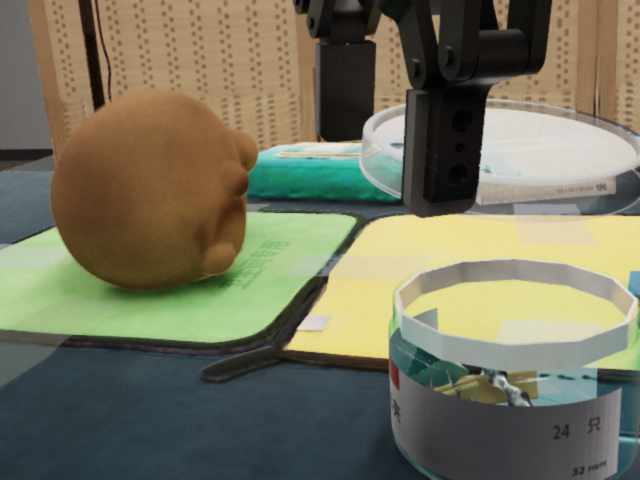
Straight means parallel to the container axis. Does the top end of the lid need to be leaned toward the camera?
No
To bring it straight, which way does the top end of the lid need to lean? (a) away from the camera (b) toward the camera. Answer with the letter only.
a
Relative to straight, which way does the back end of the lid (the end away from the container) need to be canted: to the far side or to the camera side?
Far side
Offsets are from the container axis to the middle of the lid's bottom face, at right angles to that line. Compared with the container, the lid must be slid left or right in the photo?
Right
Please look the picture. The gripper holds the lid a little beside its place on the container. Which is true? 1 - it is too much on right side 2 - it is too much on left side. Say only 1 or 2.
2
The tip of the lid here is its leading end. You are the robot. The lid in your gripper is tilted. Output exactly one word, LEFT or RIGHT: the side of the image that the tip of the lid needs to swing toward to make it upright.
RIGHT
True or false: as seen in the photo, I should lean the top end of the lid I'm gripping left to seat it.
True
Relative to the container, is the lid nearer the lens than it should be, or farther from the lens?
Nearer
